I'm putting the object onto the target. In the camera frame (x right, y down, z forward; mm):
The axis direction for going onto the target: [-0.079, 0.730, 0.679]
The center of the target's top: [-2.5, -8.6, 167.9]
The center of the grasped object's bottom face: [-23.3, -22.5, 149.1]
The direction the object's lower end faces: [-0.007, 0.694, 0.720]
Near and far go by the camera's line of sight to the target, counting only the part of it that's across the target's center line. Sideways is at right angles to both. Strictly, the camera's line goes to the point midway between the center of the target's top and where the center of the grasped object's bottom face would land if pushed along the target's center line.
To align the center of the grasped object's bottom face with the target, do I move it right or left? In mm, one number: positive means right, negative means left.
22.8
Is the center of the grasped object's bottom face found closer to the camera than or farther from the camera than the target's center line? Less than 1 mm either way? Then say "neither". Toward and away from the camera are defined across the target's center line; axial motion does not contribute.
Closer
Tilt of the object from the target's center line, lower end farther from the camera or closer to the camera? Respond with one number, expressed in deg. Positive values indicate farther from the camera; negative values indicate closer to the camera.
3
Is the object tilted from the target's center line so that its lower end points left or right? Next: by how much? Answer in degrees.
4° right
